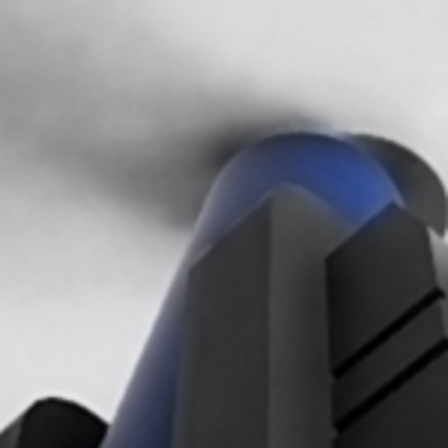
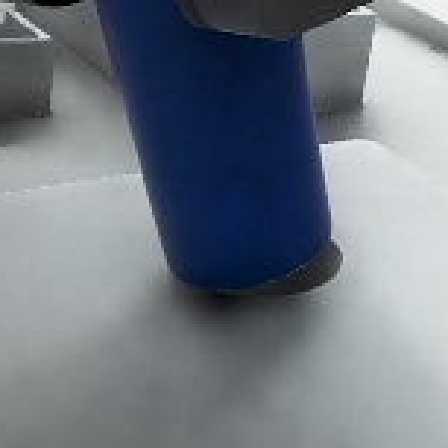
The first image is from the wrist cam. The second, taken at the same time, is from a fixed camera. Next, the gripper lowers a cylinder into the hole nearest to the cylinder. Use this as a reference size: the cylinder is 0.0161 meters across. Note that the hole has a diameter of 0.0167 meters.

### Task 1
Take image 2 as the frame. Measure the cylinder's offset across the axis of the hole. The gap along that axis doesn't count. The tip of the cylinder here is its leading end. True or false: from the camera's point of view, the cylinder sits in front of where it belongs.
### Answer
True

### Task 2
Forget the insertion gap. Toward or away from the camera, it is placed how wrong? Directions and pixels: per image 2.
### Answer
Too much toward the camera

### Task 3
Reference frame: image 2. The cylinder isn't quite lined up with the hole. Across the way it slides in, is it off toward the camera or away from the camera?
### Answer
toward

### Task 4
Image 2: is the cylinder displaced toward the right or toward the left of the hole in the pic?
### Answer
toward the left

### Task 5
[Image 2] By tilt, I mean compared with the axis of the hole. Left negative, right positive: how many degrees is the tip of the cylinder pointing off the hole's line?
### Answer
15°

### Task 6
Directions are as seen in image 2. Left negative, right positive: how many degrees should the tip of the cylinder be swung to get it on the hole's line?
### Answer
-15°

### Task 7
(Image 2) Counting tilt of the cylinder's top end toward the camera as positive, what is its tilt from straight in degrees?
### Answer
9°
